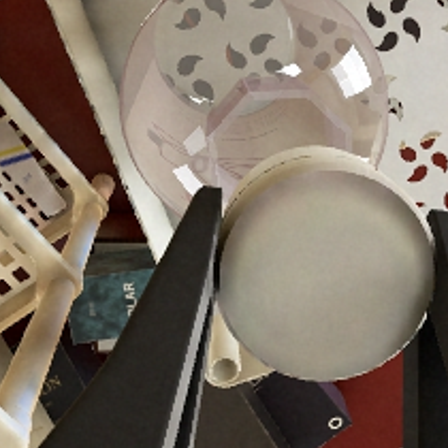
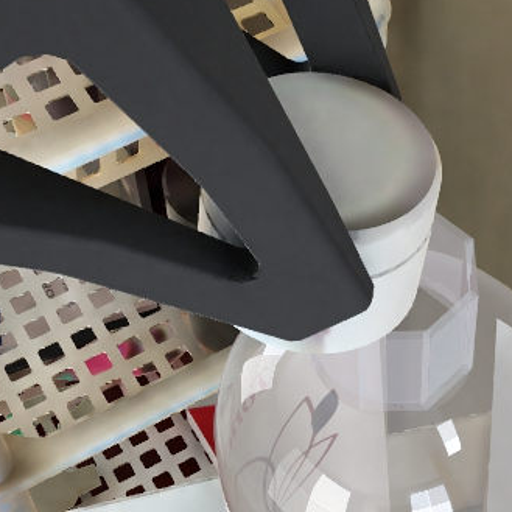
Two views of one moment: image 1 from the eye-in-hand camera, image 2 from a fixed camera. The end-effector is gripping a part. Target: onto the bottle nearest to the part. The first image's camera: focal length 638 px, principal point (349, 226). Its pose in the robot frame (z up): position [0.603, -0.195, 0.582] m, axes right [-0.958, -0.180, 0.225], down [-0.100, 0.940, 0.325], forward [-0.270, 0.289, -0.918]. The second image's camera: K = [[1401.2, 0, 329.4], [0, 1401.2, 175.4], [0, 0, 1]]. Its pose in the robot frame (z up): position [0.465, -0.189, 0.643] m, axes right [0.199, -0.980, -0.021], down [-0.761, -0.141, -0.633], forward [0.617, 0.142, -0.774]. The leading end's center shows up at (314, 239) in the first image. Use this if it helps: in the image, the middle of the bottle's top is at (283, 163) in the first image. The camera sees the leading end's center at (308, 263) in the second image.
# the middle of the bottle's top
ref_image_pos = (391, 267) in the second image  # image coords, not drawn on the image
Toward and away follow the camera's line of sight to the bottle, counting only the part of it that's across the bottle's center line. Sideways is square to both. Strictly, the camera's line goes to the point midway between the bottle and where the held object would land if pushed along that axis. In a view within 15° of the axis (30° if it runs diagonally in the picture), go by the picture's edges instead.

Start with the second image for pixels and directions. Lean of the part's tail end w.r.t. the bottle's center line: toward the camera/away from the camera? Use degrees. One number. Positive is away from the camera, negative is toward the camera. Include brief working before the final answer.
If it were straight, the part would be seen about 36° from end-on
It's seen about 42° from end-on
Its tail end leans 42 - 36 = 6° away from the camera, so its leading end points toward the camera
Answer: 6
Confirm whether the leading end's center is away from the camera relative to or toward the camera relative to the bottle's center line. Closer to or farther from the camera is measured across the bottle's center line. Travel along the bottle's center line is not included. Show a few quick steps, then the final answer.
The second image: leading end at (308, 263), bottle at (391, 267)
The first image: leading end at (314, 239), bottle at (283, 163)
Let g be the gap along the axis, d the offset away from the second image's camera, and s the offset to the right in the second image
s ≈ -12.2 mm
In the second image it looks 0.3 mm out along the axis: 0.58 g + 0.81 d + 0.04 s = 0.3
In the first image it looks -1.6 mm across the axis (right is positive): -0.91 d + 0.42 s = -1.6
Solving: g = 6.8 mm, d = -3.9 mm
Answer: Toward
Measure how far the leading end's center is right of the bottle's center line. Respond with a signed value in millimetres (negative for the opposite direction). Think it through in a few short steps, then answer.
Leading end at (308, 263), bottle at (391, 267)
Gap along the axis ≈ 6.7 mm
Pushed straight on, it lands at (309, 290)
Its miss has a component of 82.4 px left
Scale that way ≈ 6.77 px/mm
Offset = 82.4 / 6.77 = 12.2 mm
Answer: -12.2
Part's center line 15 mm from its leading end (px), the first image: (321, 258)
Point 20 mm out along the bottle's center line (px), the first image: (300, 195)
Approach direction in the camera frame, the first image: [-0.23, -0.33, 0.92]
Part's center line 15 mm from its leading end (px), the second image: (322, 191)
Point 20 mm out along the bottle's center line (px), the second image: (393, 183)
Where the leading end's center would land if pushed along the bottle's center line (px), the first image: (307, 226)
